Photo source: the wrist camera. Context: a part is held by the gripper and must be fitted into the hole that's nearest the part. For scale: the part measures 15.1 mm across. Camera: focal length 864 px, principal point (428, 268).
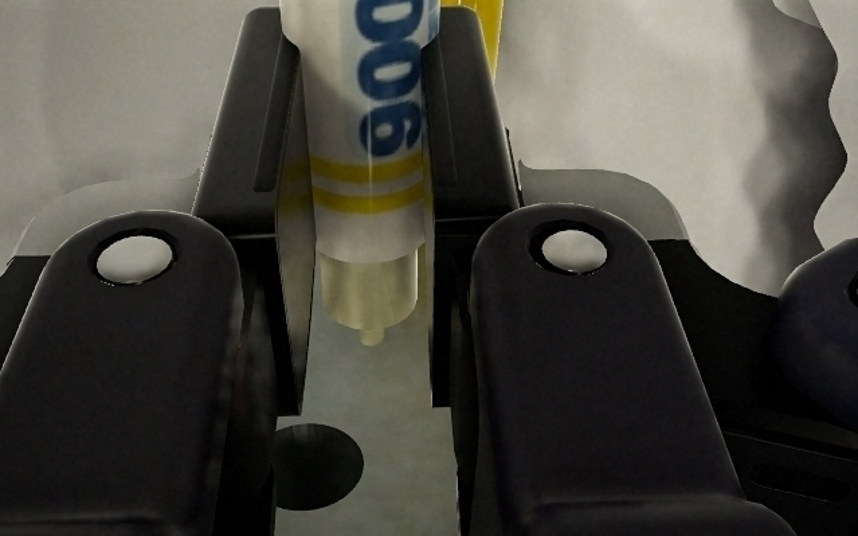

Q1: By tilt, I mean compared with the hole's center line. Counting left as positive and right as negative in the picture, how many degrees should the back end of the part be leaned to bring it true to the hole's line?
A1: -2°
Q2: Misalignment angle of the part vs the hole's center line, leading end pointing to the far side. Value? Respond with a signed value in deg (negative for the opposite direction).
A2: +5
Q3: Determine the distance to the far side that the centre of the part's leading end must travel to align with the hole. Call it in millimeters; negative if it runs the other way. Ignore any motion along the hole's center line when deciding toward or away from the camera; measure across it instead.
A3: -2.9
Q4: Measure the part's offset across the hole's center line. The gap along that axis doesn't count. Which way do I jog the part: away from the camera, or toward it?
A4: toward
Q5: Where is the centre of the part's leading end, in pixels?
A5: (371, 342)
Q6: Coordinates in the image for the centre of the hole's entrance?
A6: (305, 464)
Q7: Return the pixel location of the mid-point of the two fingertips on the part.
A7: (364, 94)
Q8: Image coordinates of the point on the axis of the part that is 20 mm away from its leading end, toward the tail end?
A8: (367, 217)
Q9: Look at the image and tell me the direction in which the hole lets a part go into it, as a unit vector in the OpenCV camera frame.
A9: [-0.04, 0.82, 0.57]
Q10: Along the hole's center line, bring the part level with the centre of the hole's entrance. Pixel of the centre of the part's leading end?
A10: (371, 445)
